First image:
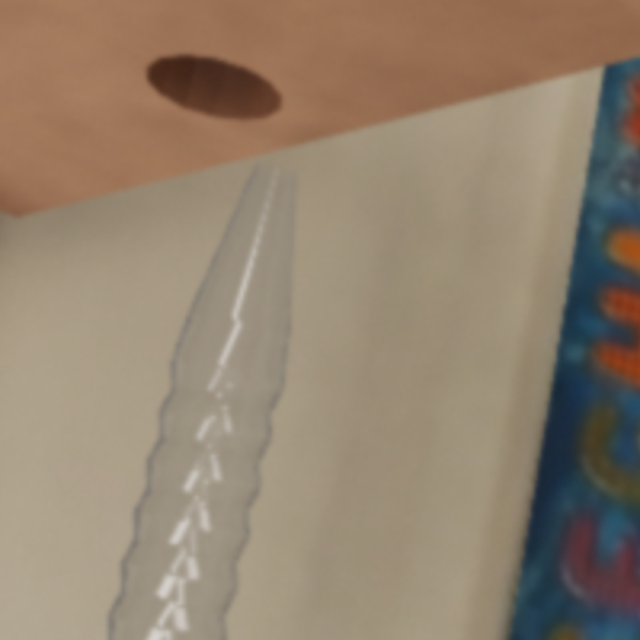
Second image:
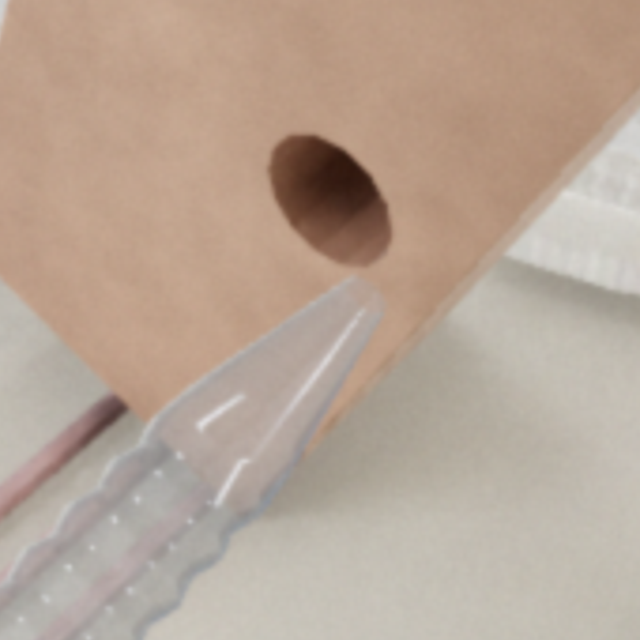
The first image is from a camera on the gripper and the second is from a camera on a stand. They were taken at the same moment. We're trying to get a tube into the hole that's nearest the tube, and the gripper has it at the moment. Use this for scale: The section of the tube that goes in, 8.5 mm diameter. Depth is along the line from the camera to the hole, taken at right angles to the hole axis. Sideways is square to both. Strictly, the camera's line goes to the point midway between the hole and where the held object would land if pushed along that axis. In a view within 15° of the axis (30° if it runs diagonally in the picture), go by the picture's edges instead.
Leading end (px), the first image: [276, 171]
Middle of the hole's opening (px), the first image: [213, 88]
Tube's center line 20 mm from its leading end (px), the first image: [221, 401]
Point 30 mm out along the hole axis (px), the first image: [125, 434]
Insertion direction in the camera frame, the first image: [0.20, -0.89, 0.40]
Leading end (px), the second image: [365, 295]
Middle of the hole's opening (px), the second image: [329, 202]
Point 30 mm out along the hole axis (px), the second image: [37, 449]
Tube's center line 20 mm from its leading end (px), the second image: [185, 489]
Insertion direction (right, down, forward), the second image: [0.59, -0.55, 0.59]
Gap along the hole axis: 4.8 mm
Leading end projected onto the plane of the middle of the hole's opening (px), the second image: [404, 259]
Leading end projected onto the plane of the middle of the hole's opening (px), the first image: [287, 120]
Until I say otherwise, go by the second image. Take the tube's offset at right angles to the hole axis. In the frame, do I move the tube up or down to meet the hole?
up
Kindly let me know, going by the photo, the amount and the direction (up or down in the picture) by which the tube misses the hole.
Down, 7.0 mm
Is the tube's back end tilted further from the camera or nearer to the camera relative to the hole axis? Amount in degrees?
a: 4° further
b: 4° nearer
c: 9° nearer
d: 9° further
a
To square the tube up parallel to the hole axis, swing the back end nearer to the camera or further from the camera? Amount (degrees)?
4° nearer
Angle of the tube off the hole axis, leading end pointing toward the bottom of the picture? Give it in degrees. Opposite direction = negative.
-4
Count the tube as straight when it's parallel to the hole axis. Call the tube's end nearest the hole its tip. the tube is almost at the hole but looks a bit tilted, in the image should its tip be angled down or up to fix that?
its tip should be angled down.
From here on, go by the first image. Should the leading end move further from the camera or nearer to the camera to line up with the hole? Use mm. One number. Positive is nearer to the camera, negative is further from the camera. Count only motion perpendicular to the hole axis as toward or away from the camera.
2.9
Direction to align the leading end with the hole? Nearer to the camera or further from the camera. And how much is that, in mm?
2.9 mm nearer
